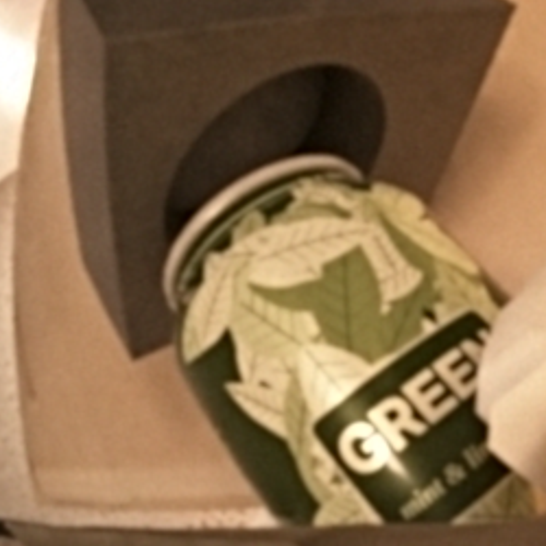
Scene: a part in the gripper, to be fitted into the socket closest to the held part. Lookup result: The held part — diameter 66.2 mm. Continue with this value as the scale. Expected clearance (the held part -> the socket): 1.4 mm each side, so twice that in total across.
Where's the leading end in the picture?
(268, 244)

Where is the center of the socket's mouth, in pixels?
(284, 181)

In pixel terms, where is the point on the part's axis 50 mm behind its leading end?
(400, 416)

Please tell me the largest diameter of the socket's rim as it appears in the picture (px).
266 px

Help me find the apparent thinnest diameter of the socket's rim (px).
157 px

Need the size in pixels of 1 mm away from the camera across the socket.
2.2

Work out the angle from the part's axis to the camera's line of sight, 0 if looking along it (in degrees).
59°

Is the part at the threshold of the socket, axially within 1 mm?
No

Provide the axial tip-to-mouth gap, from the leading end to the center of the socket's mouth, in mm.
13.8 mm

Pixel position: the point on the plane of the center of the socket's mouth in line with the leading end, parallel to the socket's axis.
(239, 207)

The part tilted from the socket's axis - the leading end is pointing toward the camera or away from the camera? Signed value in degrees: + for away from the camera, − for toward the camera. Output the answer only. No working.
0

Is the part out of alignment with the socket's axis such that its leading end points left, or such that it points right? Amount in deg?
Right, 3°

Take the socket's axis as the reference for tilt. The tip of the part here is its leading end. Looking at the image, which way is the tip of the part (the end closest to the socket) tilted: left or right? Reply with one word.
right

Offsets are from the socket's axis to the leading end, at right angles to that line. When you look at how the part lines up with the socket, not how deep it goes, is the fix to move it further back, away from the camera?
Yes

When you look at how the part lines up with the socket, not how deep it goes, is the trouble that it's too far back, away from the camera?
No
